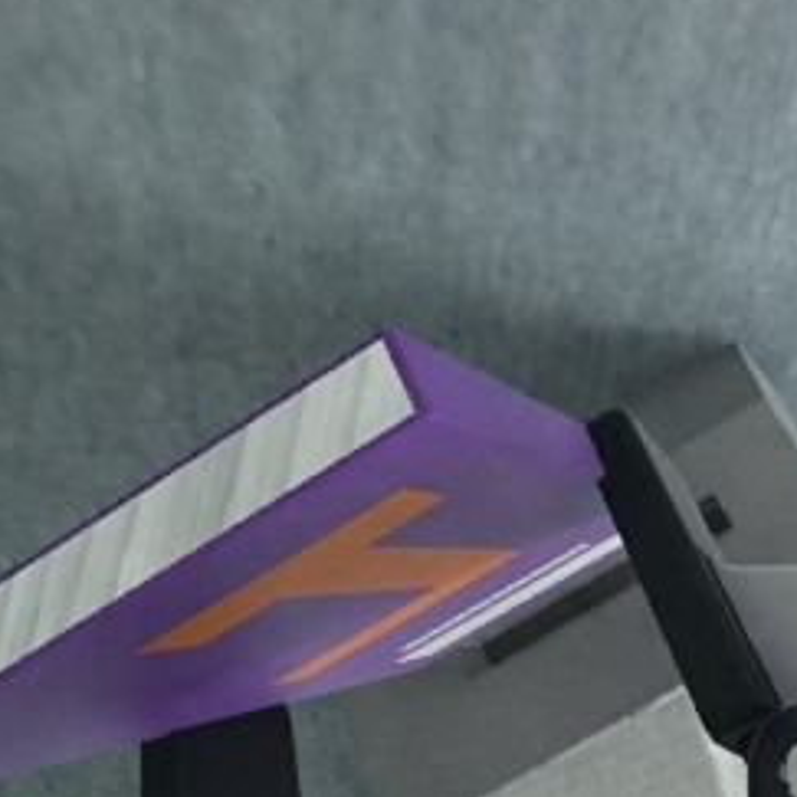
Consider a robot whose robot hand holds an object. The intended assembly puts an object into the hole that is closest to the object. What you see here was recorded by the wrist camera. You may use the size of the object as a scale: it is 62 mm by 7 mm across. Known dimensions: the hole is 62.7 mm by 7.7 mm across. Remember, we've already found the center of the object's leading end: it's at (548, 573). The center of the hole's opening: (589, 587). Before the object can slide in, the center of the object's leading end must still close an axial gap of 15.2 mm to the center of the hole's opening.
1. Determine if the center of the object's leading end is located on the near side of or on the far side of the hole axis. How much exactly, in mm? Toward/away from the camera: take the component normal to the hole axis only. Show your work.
Leading end at (548, 573), hole at (589, 587)
Gap along the axis ≈ 15.2 mm
Pushed straight in, it lands at (573, 578)
Its miss has a component of 17.5 px to the far side
Scale that way ≈ 4.72 px/mm
Offset = 17.5 / 4.72 = 3.7 mm
Answer: 3.7 mm to the far side

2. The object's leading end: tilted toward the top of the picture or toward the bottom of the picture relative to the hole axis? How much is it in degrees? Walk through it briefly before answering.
Leading end at (548, 573)
50 mm back along its center line: (433, 579)
If it were straight, that would be at (429, 551)
The difference has a component of 27.3 px toward the bottom of the picture
At about 7.66 px/mm, that's 27.3 / 7.66 = 3.6 mm
Its tail end leans asin(3.6 / 50) = 4° that way, so its leading end points toward the top of the picture
Answer: 4° up

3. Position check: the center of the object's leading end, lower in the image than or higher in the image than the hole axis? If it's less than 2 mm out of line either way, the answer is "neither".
neither

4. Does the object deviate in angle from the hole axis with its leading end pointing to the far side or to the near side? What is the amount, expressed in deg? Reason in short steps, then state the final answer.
Leading end at (548, 573)
50 mm back along its center line: (433, 579)
If it were straight, that would be at (429, 551)
The difference has a component of 9.1 px to the near side
At about 6.63 px/mm, that's 9.1 / 6.63 = 1.4 mm
Its tail end leans asin(1.4 / 50) = 2° that way, so its leading end points to the far side
Answer: 2° to the far side
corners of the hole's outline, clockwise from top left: (453, 645), (713, 492), (733, 526), (468, 680)
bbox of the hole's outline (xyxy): [453, 492, 733, 680]
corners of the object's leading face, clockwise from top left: (406, 634), (681, 474), (700, 508), (421, 668)
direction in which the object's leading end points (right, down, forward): [0.29, 0.23, 0.93]
